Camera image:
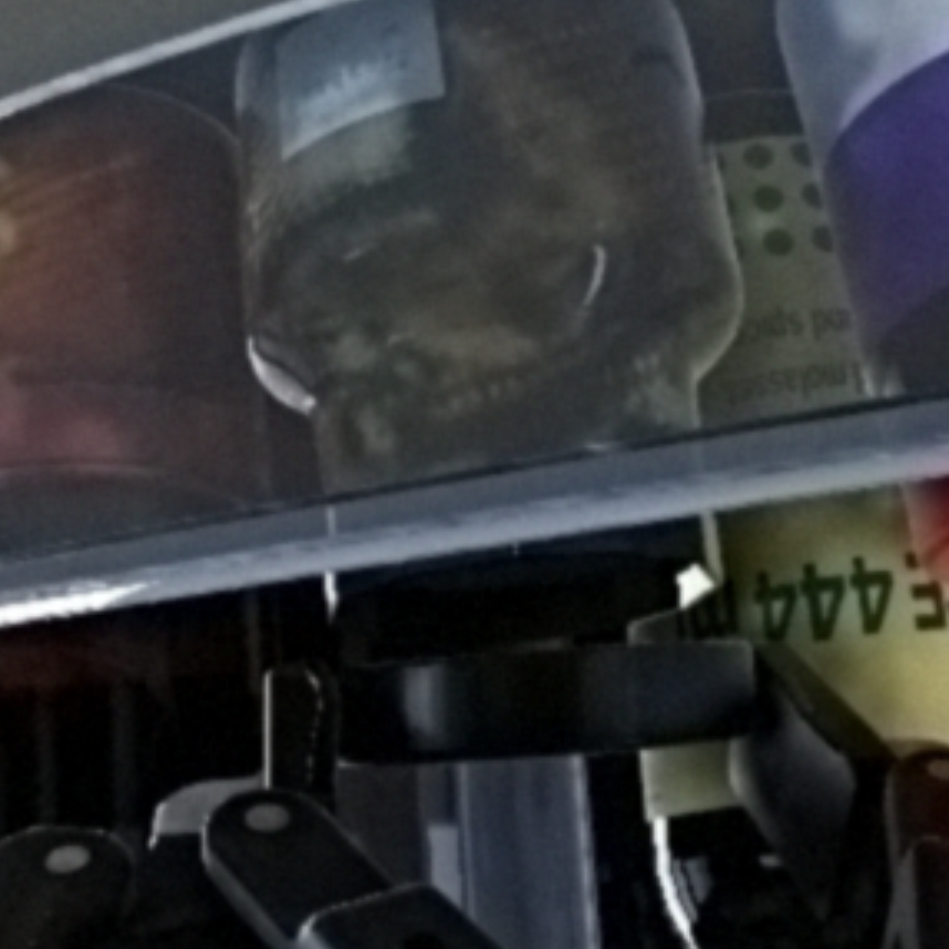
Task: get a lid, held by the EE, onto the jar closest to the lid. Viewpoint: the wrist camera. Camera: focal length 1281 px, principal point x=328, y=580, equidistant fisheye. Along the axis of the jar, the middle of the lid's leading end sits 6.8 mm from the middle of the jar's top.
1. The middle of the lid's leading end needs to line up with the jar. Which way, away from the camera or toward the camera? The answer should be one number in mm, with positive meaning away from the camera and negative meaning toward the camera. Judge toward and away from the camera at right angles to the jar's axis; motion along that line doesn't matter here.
-2.3

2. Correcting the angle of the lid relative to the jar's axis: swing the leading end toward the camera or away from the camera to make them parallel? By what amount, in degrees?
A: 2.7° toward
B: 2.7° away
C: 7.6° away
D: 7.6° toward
C
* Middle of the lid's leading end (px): x=529, y=660
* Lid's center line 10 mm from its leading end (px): x=534, y=736
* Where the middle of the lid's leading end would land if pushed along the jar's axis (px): x=525, y=610
